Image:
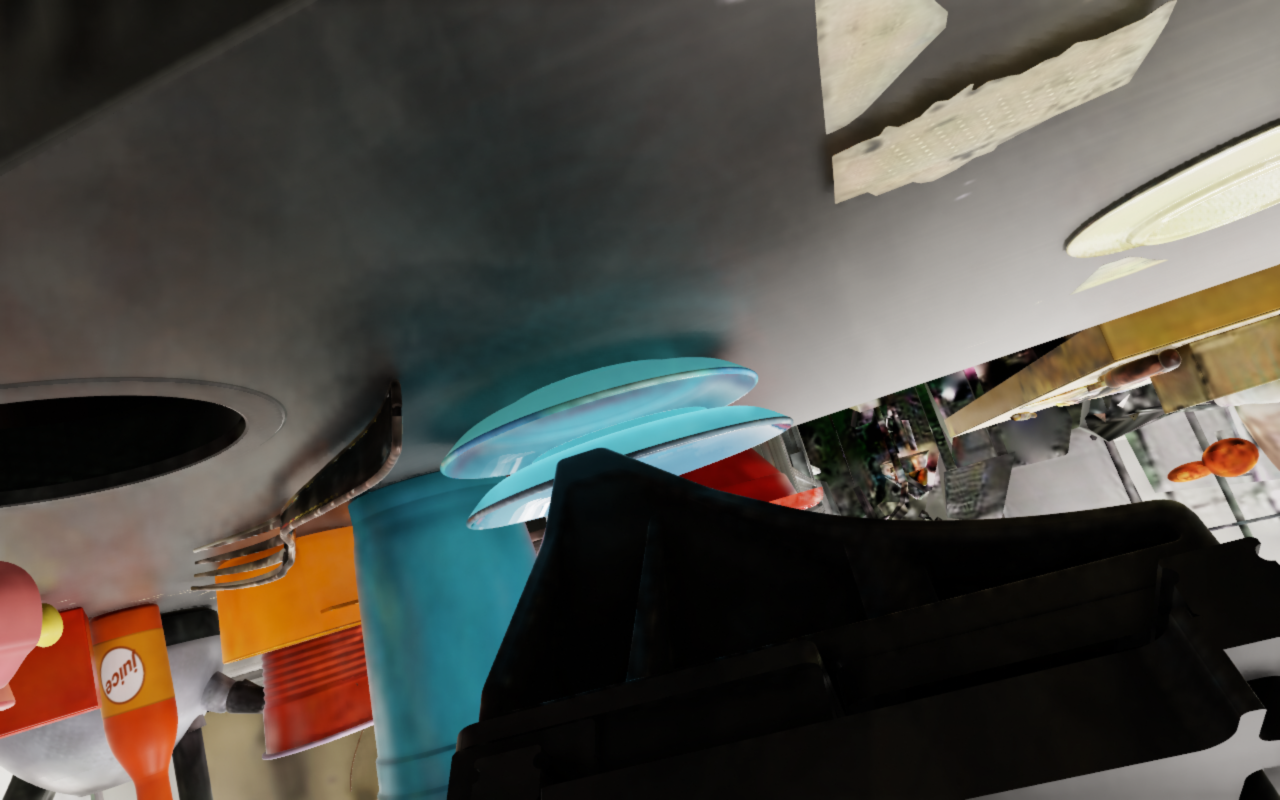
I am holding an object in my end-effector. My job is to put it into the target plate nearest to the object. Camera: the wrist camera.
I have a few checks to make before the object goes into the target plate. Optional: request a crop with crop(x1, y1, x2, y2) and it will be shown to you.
crop(290, 90, 820, 620)
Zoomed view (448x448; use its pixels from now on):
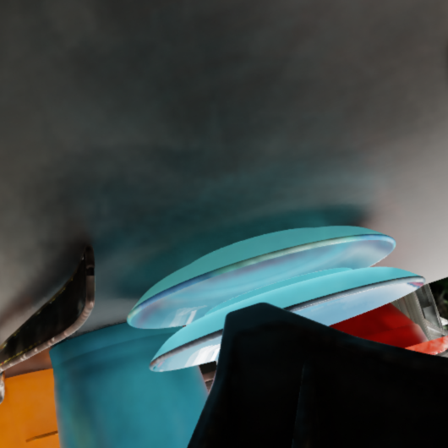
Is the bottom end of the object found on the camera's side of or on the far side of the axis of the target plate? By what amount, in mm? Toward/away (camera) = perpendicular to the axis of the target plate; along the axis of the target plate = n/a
Hard to tell from this view: somewhere between 7.0 mm to the camera's side and 3.0 mm to the far side. I'd look again from closer, or from another side.
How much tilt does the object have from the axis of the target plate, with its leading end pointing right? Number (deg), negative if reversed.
-0.9
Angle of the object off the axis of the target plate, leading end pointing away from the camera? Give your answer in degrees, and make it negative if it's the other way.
-0.3
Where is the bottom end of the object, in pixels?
(279, 293)
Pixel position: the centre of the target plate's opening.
(264, 287)
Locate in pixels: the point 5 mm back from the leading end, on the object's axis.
(283, 307)
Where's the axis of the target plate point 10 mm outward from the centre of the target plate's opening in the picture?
(272, 313)
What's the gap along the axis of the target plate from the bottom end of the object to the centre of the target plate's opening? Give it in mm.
4.5 mm
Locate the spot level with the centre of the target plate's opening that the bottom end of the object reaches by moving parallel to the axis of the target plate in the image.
(275, 281)
